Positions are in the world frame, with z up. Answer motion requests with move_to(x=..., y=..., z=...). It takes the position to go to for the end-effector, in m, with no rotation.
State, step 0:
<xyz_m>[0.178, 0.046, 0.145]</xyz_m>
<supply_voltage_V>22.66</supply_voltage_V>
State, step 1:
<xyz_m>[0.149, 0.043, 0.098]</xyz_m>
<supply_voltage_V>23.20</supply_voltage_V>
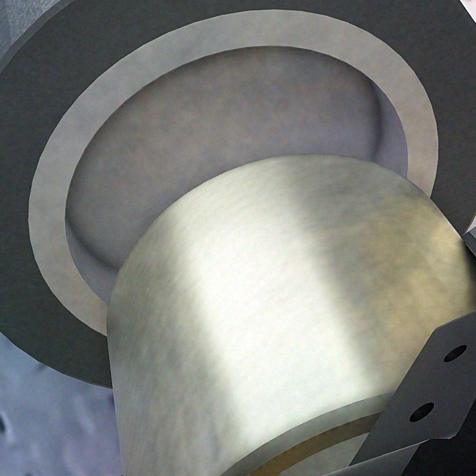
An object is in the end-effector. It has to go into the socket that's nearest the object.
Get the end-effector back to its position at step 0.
move_to(x=0.178, y=0.046, z=0.145)
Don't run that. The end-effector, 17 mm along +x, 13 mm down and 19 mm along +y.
move_to(x=0.166, y=0.062, z=0.085)
